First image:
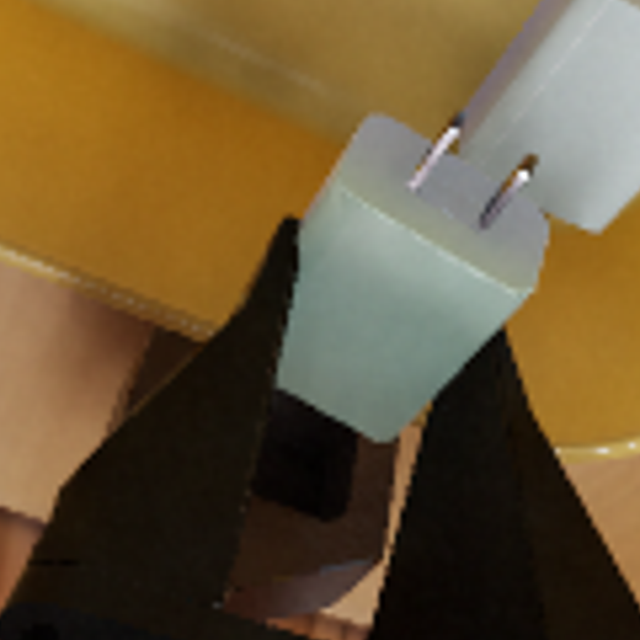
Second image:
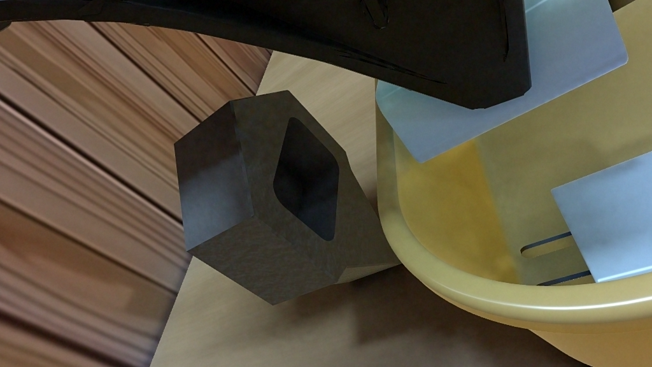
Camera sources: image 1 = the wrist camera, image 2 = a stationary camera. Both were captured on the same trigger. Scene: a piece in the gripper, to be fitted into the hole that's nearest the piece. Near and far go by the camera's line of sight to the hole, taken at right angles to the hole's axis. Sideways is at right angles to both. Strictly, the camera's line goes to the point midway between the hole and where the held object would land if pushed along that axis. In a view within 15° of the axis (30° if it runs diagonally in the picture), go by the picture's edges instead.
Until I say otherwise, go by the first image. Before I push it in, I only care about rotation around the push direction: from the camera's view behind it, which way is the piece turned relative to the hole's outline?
Clockwise

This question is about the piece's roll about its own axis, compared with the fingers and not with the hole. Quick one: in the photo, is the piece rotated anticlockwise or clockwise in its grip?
It's rotated clockwise in its grip.

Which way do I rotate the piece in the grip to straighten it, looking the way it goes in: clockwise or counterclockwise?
counterclockwise

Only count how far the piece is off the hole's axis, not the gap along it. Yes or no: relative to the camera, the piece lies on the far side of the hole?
No
